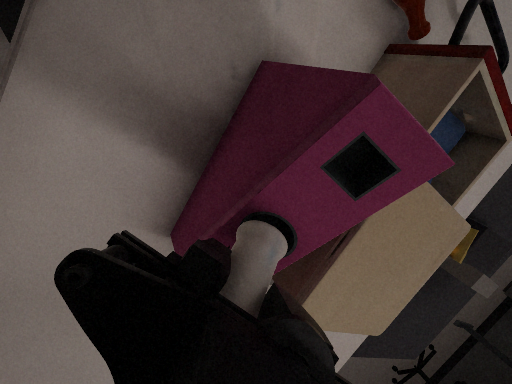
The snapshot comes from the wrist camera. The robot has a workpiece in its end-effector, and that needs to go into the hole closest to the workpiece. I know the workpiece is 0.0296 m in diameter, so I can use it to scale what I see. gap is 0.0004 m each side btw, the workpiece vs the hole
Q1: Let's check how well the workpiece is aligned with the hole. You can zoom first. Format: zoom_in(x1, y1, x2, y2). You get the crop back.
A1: zoom_in(170, 190, 340, 360)
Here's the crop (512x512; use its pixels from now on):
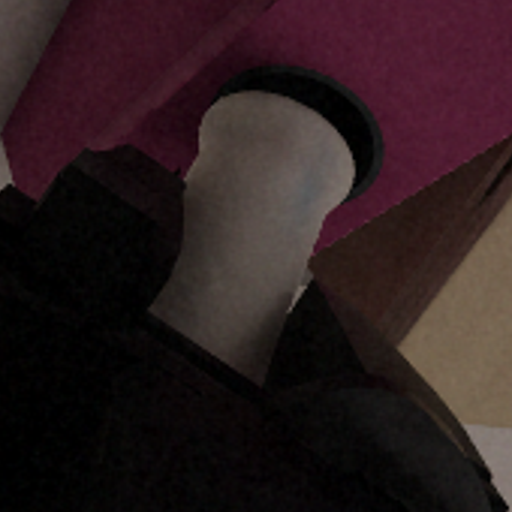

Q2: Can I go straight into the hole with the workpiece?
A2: No. Tilt the workpiece's back end 3° to the right and 8° nearer to the camera, pivoting on its leading end. Shift the workpiece 2.1 mm to the right. Then slide it straight in.
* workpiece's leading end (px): (277, 150)
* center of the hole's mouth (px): (293, 140)
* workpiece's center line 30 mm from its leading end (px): (214, 286)
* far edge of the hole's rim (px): (272, 194)
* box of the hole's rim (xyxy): [217, 73, 374, 201]
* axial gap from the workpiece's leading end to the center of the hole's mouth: 4.2 mm
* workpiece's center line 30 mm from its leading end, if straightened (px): (228, 275)
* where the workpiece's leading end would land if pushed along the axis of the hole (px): (282, 136)
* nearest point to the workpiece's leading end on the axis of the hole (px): (288, 154)
